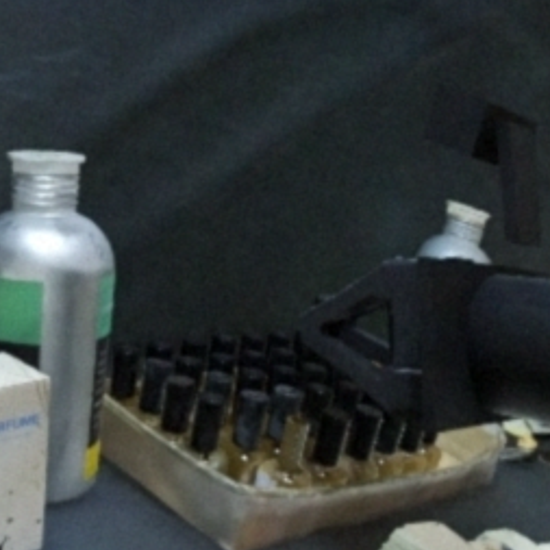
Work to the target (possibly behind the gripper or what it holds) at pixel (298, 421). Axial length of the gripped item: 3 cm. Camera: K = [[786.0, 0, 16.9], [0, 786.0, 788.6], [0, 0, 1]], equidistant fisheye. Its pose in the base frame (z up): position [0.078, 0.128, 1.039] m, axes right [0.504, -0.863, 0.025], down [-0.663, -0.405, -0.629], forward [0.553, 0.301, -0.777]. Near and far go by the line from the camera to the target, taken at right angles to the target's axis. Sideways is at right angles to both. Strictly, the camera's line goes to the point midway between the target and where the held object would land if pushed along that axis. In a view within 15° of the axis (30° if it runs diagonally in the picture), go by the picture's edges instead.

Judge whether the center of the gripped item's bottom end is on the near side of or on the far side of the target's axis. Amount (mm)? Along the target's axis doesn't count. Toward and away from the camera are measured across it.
Can't tell exactly from this view: probably between 9.0 mm to the near side and 5.0 mm to the far side. I'd look again from closer, or from another side.
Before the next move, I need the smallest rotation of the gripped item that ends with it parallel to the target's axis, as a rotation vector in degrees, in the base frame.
[0, 2, 0]
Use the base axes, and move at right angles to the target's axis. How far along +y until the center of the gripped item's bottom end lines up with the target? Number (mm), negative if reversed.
3.4
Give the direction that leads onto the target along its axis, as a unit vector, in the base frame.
[0.00, 0.00, -1.00]
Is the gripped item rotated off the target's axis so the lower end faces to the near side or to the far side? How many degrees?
2° to the far side
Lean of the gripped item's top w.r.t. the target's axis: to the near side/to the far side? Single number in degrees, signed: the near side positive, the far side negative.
2
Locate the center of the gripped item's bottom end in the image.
(319, 354)
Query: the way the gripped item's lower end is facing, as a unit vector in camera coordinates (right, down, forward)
[-0.01, 0.60, 0.80]
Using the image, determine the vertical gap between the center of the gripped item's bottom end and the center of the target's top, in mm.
39.3
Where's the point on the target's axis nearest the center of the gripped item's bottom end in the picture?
(314, 350)
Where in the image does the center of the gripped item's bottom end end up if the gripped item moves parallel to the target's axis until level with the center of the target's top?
(303, 424)
